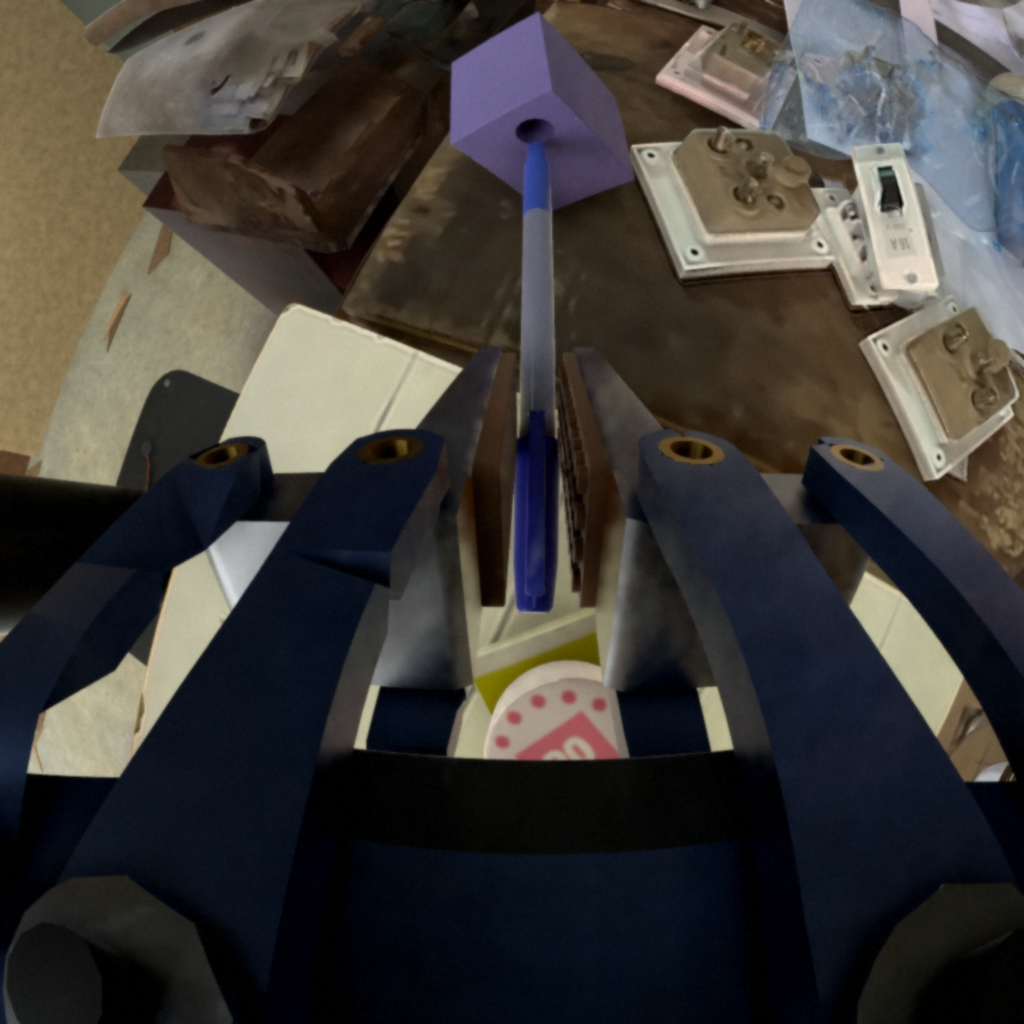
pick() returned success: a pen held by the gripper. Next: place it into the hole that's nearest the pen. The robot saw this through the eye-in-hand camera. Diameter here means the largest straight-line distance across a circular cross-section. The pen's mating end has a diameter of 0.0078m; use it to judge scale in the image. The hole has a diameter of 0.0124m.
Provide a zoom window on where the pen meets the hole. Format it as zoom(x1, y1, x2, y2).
zoom(450, 90, 610, 250)
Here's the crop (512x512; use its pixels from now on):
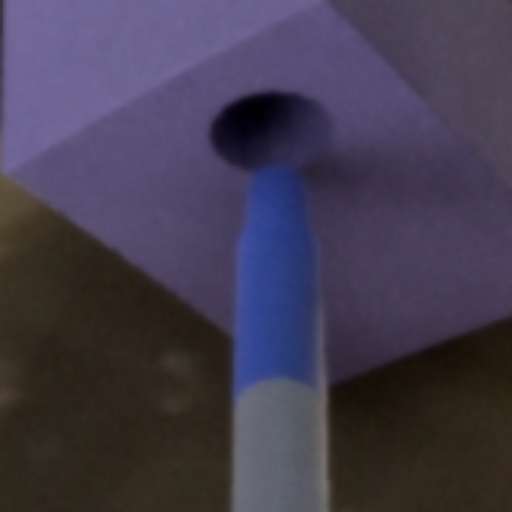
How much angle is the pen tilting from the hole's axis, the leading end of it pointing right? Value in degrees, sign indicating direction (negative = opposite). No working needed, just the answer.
+3
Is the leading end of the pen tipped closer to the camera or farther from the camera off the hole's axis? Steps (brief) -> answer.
If it were straight, the pen would be seen about 46° from end-on
It's seen about 34° from end-on
Its rear end leans 46 - 34 = 12° closer to the camera, so its leading end points farther from the camera
So: Farther
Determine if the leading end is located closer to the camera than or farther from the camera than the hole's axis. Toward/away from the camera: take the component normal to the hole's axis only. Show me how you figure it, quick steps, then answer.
Leading end at (277, 181), hole at (272, 132)
Gap along the axis ≈ 3.2 mm
Pushed straight in, it lands at (275, 160)
Its miss has a component of 27.9 px farther from the camera
Scale that way ≈ 6.41 px/mm
Offset = 27.9 / 6.41 = 4.4 mm
So: Farther
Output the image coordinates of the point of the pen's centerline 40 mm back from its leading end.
(279, 431)
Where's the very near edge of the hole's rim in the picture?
(267, 90)
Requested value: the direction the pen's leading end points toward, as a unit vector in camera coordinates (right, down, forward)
[0.02, -0.97, 0.24]
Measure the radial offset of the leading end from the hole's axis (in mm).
4.4 mm
